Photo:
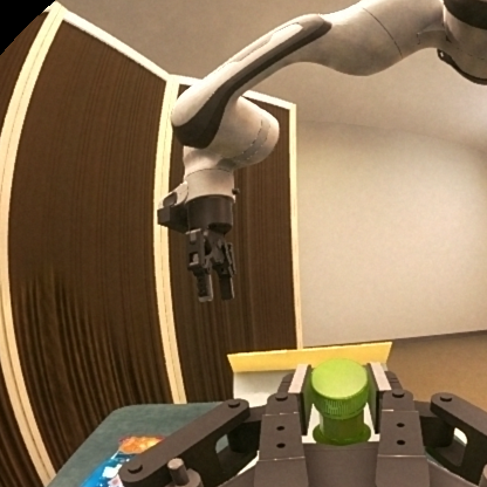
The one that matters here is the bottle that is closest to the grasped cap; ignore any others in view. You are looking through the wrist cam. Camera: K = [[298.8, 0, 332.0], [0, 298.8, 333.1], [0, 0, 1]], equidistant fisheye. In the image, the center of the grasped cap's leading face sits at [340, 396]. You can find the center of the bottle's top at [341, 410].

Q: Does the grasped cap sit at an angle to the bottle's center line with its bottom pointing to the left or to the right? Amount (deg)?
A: 0 degrees
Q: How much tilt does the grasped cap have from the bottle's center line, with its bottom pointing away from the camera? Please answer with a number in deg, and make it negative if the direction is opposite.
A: 26
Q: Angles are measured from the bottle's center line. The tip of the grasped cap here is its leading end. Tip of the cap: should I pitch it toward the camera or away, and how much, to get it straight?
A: Toward, 26°
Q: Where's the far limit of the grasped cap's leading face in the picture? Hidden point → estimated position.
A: [339, 376]
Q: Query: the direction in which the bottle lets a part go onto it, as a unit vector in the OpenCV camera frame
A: [0.03, 0.98, 0.21]
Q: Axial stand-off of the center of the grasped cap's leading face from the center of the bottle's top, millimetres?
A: 8.0 mm
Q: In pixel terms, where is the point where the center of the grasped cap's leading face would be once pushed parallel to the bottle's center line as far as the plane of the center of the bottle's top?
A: [340, 409]
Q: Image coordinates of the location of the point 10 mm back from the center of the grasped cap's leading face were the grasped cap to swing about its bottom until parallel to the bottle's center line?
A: [339, 379]
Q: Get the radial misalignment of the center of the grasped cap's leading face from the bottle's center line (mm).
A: 0.5
